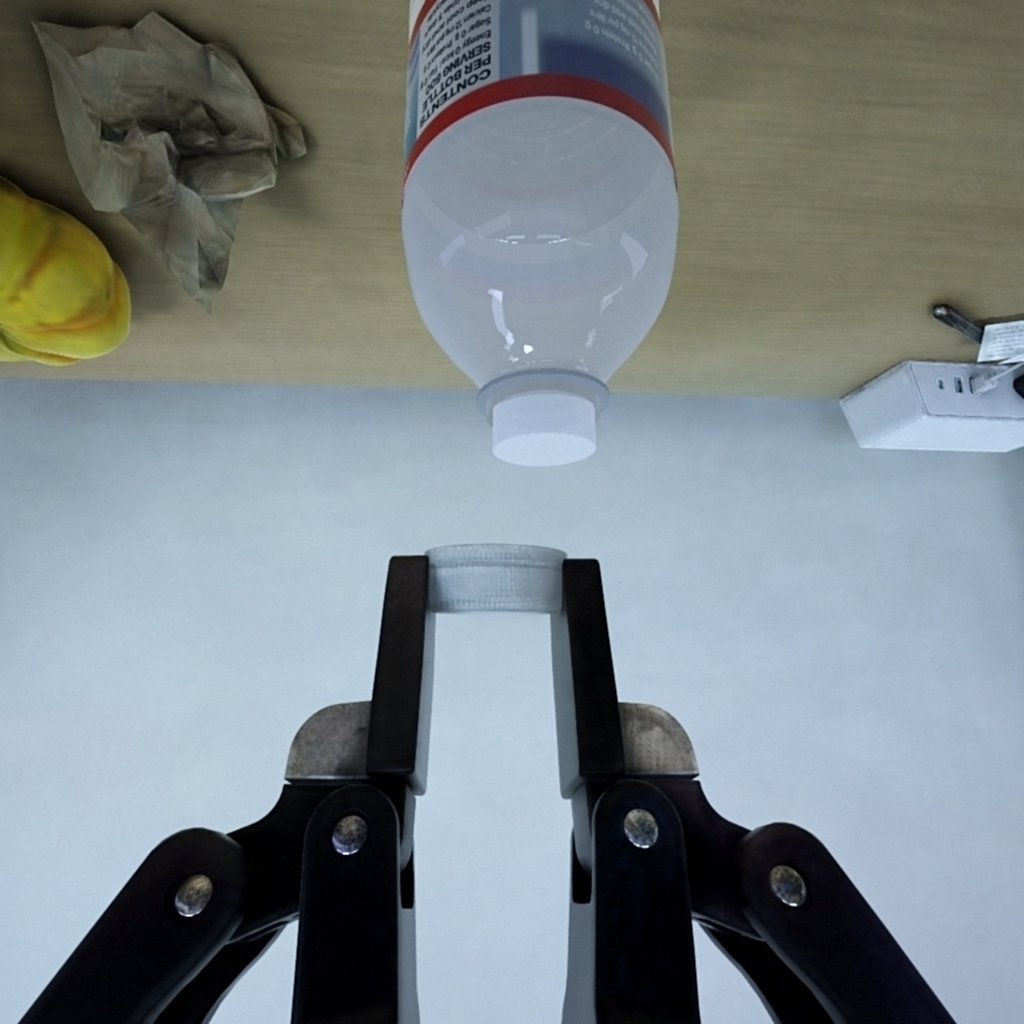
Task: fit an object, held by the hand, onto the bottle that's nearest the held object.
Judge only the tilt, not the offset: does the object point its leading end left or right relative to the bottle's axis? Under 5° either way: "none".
none
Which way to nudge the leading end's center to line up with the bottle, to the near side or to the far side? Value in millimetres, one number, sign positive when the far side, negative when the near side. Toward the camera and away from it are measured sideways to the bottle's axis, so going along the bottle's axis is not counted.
5.0
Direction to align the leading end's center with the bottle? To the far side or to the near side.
Far side
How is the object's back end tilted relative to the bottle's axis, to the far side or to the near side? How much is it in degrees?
Far side, 0.6°
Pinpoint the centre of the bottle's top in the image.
(543, 451)
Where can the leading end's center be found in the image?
(495, 554)
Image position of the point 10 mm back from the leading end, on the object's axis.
(495, 605)
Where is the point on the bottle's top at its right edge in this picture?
(596, 450)
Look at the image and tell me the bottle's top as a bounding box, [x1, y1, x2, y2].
[492, 432, 596, 466]
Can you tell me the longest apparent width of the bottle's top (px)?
104 px
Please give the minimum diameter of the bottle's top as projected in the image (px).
34 px
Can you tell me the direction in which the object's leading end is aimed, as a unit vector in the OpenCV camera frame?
[0.00, -0.98, 0.21]
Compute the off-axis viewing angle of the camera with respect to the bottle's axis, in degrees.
71.1°
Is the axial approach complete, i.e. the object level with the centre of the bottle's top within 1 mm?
No
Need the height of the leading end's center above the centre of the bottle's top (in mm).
22.8 mm
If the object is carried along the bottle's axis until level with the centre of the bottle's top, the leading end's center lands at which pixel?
(495, 444)
